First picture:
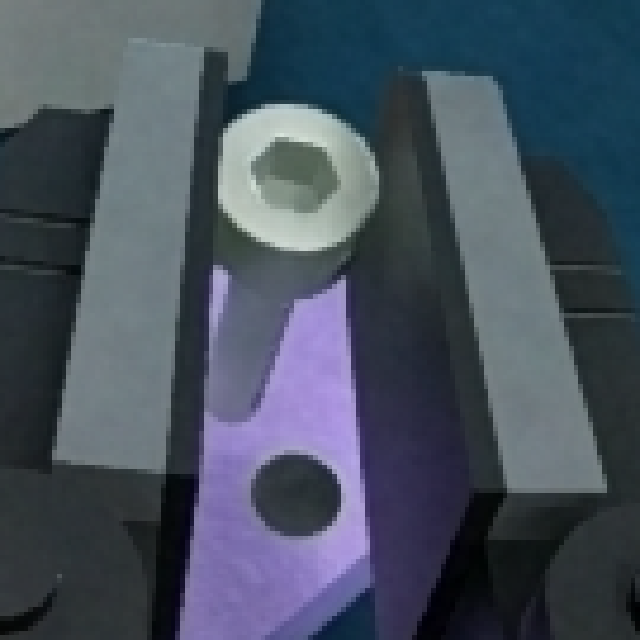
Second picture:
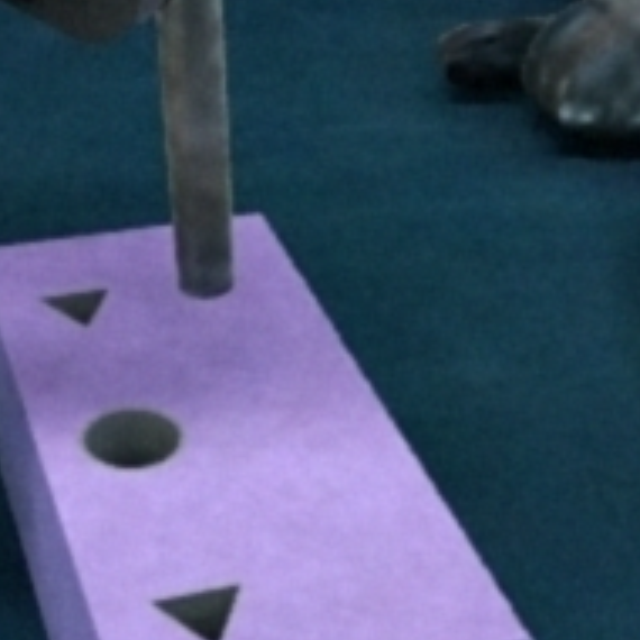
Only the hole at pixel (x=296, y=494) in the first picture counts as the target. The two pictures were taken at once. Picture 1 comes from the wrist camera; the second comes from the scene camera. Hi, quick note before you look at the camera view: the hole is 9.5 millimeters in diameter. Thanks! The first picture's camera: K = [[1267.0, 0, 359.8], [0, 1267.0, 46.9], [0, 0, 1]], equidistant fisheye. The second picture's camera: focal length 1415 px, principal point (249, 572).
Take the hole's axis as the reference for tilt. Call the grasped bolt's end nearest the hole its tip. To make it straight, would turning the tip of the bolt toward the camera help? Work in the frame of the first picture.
Yes
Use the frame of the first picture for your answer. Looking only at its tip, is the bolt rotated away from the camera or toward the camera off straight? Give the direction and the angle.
Away from the camera, 4°
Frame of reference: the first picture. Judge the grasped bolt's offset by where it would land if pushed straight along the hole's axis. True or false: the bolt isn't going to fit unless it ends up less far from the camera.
True
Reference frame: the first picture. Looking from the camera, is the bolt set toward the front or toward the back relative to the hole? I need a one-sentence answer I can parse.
It is set toward the back.
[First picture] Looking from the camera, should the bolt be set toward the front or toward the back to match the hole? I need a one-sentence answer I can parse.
It should be set toward the front.
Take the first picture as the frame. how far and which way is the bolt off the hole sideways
9 mm left
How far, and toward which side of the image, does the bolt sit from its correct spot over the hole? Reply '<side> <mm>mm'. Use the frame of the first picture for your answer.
left 9mm
